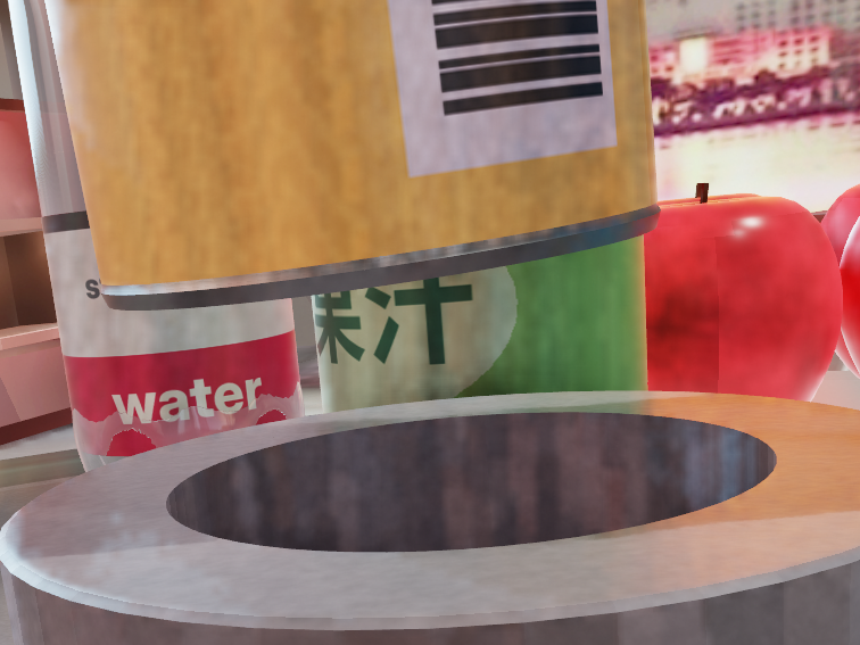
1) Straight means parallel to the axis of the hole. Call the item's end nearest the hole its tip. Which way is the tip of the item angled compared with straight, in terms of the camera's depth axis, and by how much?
Away from the camera, 2°

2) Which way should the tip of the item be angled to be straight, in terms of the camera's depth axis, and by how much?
Toward the camera, 2°

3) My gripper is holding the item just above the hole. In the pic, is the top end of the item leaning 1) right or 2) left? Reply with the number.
2

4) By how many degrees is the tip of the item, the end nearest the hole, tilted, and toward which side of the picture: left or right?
3° to the right

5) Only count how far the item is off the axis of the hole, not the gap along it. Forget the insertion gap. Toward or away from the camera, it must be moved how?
Toward the camera

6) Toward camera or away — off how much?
9 mm away from the camera.

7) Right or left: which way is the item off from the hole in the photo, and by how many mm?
Left, 8 mm
